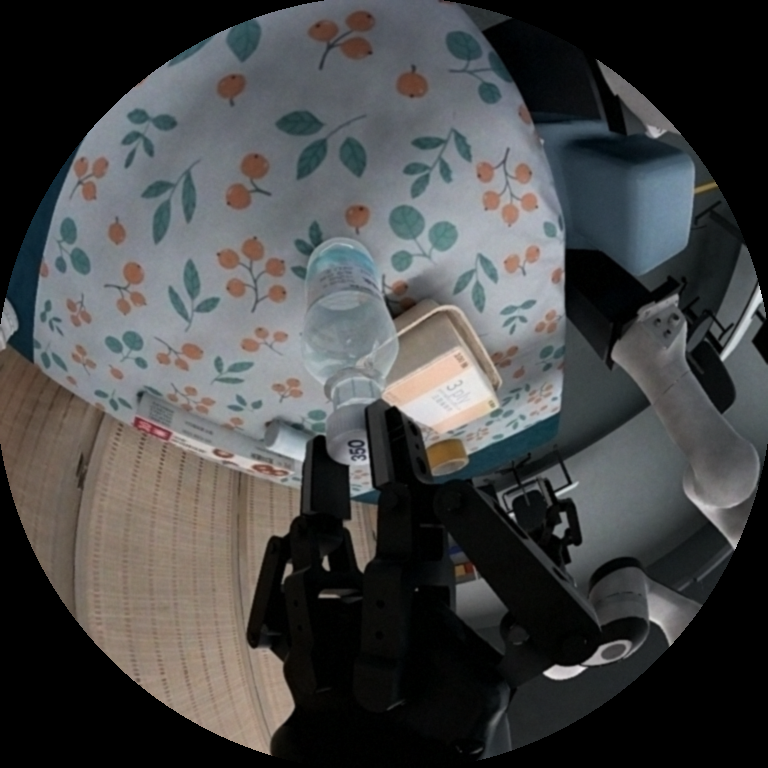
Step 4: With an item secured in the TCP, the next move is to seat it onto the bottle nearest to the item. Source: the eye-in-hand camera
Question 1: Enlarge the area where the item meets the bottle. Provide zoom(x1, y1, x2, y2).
zoom(300, 360, 400, 460)
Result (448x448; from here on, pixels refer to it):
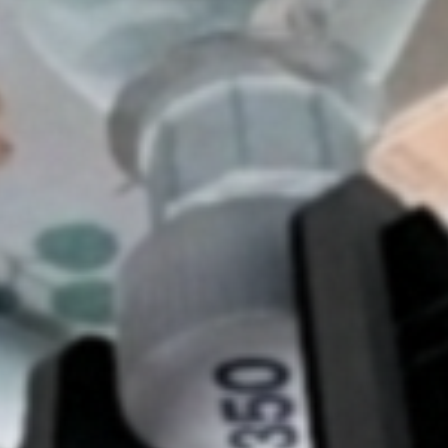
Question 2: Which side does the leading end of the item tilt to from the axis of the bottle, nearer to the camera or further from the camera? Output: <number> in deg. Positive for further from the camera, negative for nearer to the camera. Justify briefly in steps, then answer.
If it were straight, the item would be seen about 60° from end-on
It's seen about 53° from end-on
Its back end leans 60 - 53 = 7° nearer to the camera, so its leading end points further from the camera
Answer: 7
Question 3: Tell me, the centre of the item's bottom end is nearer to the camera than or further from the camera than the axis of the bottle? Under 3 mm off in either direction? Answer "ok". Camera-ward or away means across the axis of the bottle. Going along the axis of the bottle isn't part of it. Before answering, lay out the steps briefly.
Leading end at (255, 287), bottle at (264, 233)
Gap along the axis ≈ 6.4 mm
Pushed straight on, it lands at (248, 236)
Its miss has a component of 1.2 px further from the camera
Scale that way ≈ 5.05 px/mm
Offset = 1.2 / 5.05 = 0.2 mm
Answer: ok
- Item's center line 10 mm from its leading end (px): (266, 366)
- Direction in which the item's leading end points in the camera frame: [-0.17, -0.69, 0.70]
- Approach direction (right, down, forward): [-0.18, -0.77, 0.61]
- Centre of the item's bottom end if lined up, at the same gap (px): (271, 284)
